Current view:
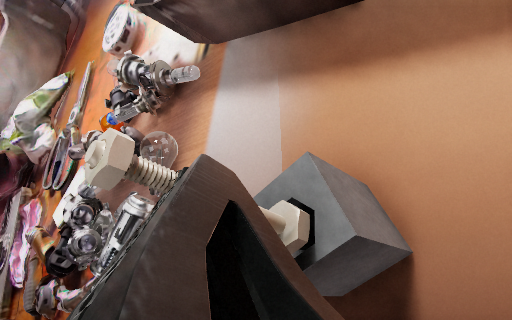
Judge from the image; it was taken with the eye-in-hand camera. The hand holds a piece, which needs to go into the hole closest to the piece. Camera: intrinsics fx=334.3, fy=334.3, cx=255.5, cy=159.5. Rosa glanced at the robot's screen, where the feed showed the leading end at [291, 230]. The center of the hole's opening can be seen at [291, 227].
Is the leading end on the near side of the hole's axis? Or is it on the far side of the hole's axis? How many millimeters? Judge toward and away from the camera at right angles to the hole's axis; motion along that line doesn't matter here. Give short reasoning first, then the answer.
Leading end at [291, 230], hole at [291, 227]
Gap along the axis ≈ 3.7 mm
Pushed straight in, it lands at [297, 231]
Its miss has a component of 6.8 px to the near side
Scale that way ≈ 2.46 px/mm
Offset = 6.8 / 2.46 = 2.8 mm
Answer: Near side, 2.8 mm
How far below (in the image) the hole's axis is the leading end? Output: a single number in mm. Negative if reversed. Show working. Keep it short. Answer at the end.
Leading end at [291, 230], hole at [291, 227]
Gap along the axis ≈ 3.7 mm
Pushed straight in, it lands at [297, 231]
Its miss has a component of 2.3 px toward the bottom of the picture
Scale that way ≈ 3.03 px/mm
Offset = 2.3 / 3.03 = 0.8 mm
Answer: 0.8
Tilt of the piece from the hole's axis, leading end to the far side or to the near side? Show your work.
If it were straight, the piece would be seen about 36° from end-on
It's seen about 41° from end-on
Its back end leans 41 - 36 = 5° to the far side, so its leading end points to the near side
Answer: Near side
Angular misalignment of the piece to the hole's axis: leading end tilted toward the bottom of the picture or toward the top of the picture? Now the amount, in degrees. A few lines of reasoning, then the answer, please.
Leading end at [291, 230]
50 mm back along its center line: [157, 177]
If it were straight, that would be at [159, 197]
The difference has a component of 19.0 px toward the top of the picture
At about 4.51 px/mm, that's 19.0 / 4.51 = 4.2 mm
Its back end leans asin(4.2 / 50) = 5° that way, so its leading end points toward the bottom of the picture
Answer: Down, 5°
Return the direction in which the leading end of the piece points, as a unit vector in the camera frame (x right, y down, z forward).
[0.68, 0.37, 0.63]
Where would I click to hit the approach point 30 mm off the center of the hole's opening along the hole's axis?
[228, 211]
